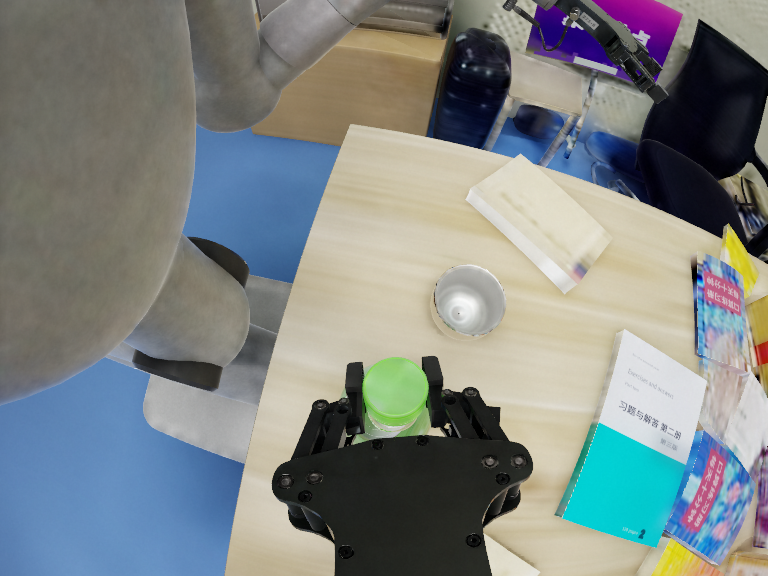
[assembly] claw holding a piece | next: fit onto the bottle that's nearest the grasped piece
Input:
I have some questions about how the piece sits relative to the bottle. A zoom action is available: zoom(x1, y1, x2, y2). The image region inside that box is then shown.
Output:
zoom(340, 340, 460, 460)
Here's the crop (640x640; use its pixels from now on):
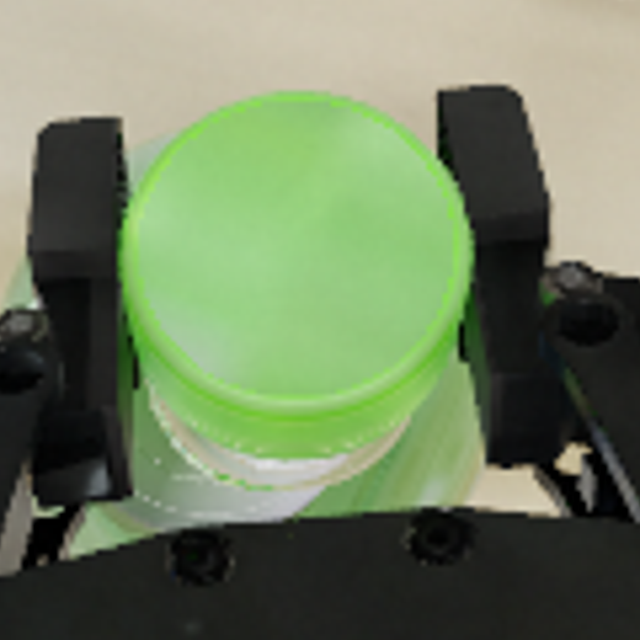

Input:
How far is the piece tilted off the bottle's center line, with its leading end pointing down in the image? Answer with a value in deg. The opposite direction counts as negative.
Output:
+13
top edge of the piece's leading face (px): [293, 151]

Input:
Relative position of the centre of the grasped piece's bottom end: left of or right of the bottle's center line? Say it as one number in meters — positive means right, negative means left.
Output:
-0.001
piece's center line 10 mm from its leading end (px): [292, 271]
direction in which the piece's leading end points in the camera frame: [0.05, 0.56, 0.83]

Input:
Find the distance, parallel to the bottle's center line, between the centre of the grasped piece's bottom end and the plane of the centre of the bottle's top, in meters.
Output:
Unclear when looking along the axis: roughly 0.003 to 0.022 m. A side view would help.

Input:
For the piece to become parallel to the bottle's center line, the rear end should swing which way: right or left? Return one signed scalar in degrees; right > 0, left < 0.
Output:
+5
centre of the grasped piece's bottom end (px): [294, 303]
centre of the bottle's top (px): [294, 360]
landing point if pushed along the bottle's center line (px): [287, 308]

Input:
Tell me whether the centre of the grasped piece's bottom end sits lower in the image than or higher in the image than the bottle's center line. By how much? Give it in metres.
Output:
0.005 m higher
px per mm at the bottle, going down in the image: 10.4
